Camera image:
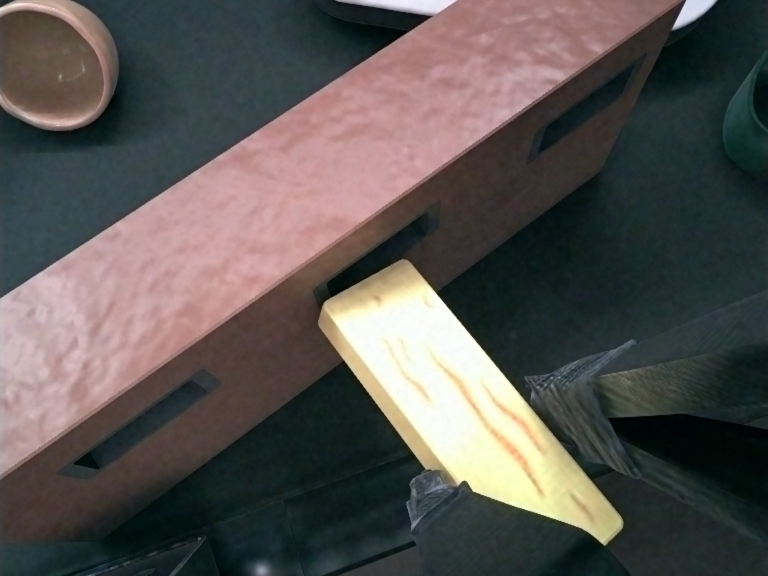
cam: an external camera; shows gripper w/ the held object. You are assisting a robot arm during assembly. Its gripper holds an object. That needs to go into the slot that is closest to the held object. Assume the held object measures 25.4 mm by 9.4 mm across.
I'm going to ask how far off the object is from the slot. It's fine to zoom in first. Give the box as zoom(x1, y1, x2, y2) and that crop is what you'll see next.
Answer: zoom(140, 166, 550, 576)
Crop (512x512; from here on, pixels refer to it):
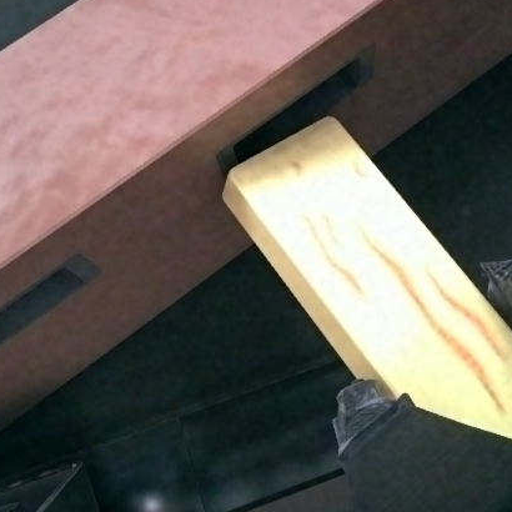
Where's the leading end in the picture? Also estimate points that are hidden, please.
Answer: (275, 152)
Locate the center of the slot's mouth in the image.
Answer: (299, 113)
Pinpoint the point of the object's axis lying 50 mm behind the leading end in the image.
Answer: (446, 369)
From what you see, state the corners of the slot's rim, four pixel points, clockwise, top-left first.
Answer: (232, 146), (360, 55), (359, 84), (240, 170)
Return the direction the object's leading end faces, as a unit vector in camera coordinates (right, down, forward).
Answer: [-0.60, -0.74, 0.30]
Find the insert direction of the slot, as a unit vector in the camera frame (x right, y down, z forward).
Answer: [-0.60, -0.74, 0.29]
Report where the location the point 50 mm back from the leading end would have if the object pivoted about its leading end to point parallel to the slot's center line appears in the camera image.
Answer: (447, 369)
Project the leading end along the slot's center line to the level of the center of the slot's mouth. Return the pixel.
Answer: (266, 141)
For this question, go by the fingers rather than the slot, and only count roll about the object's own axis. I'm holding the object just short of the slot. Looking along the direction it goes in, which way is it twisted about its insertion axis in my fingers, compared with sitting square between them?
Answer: Clockwise
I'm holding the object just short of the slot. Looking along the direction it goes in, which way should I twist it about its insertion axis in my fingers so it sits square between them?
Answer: Counterclockwise
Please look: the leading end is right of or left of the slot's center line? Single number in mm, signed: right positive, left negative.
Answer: -8
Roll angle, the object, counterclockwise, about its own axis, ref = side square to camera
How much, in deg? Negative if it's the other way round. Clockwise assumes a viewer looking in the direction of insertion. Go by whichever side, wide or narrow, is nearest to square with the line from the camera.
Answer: -27
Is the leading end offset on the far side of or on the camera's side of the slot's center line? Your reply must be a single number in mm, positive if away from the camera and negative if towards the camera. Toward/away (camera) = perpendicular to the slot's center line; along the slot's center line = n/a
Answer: 0
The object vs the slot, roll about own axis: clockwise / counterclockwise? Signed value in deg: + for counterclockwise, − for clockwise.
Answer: -19
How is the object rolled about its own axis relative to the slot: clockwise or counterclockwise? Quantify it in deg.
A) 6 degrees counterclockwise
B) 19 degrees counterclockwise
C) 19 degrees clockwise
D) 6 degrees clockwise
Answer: C
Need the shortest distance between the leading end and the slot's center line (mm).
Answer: 8 mm
